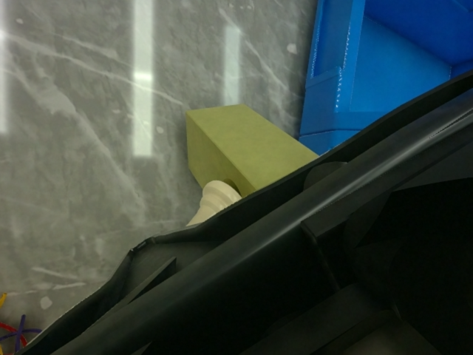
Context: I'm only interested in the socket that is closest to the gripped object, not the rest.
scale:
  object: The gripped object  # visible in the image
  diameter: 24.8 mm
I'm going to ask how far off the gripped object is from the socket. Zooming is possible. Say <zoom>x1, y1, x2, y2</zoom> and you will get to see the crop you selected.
<zoom>180, 130, 310, 260</zoom>
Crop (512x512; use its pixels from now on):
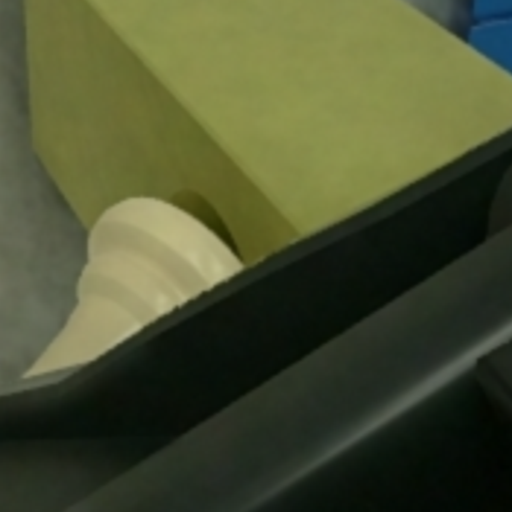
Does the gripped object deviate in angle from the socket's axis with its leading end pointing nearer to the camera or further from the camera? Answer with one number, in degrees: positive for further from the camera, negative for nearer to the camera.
8
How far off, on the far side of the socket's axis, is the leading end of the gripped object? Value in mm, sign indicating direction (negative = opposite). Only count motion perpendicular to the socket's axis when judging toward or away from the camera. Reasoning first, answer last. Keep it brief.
Leading end at [190, 281], socket at [207, 293]
Gap along the axis ≈ 6.4 mm
Pushed straight in, it lands at [240, 267]
Its miss has a component of 38.5 px nearer to the camera
Scale that way ≈ 3.17 px/mm
Offset = 38.5 / 3.17 = 12.1 mm
Answer: -12.1
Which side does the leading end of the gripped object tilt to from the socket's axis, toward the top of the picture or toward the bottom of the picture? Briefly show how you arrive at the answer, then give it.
Leading end at [190, 281]
10 mm back along its center line: [130, 337]
If it were straight, that would be at [109, 305]
The difference has a component of 37.1 px toward the bottom of the picture
At about 9.13 px/mm, that's 37.1 / 9.13 = 4.1 mm
Its back end leans asin(4.1 / 10) = 24° that way, so its leading end points toward the top of the picture
Answer: up
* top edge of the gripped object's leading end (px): [126, 196]
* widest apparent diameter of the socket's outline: 216 px
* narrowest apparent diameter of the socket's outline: 80 px
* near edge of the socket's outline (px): [250, 282]
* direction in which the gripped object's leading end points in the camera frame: [0.64, -0.56, 0.52]
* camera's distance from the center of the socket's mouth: 13.4 cm
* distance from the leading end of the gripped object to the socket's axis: 12.3 mm
